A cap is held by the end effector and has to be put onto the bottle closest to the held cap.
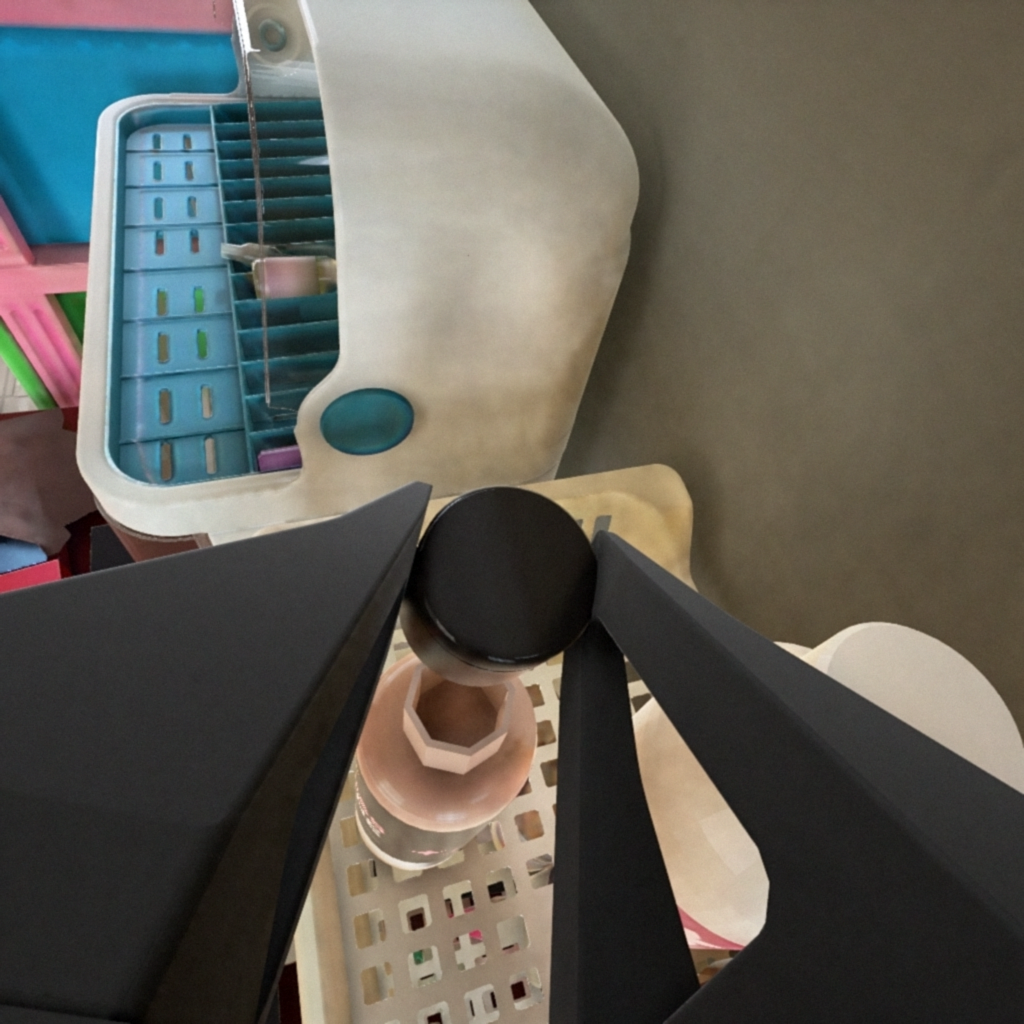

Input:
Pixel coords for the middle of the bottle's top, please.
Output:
(461, 698)

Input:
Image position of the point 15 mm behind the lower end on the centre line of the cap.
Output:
(498, 578)

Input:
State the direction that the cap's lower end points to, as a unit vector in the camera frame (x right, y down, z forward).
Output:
[-0.23, 0.38, 0.90]

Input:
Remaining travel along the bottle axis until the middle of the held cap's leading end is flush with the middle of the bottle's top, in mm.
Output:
26.6 mm

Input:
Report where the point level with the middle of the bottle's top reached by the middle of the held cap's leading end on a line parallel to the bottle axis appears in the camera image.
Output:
(465, 661)

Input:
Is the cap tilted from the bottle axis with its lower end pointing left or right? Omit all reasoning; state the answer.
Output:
left

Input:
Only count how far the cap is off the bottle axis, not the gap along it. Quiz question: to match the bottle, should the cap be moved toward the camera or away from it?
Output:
Toward it

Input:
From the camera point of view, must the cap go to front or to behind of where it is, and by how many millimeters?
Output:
To front, 7.3 mm

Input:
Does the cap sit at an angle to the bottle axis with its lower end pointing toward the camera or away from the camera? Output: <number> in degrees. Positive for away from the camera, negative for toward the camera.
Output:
10

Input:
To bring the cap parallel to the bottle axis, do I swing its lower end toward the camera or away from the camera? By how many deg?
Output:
toward, 10°
